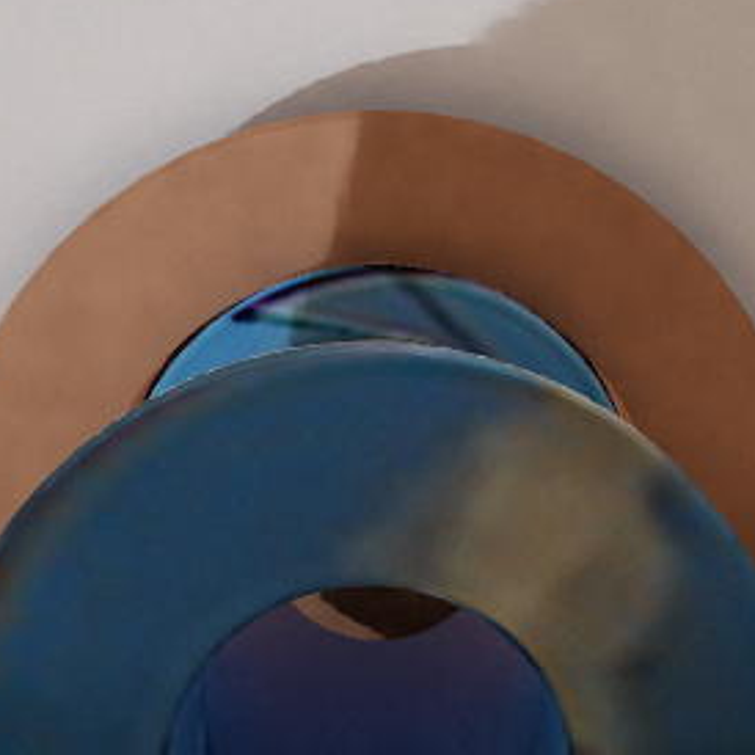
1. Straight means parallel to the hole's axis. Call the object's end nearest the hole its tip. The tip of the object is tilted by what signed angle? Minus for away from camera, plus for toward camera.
-2°
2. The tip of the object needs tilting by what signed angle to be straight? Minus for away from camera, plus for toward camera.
+2°
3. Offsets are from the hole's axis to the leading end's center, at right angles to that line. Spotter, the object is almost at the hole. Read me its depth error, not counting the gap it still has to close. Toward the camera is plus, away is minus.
+3.3 mm
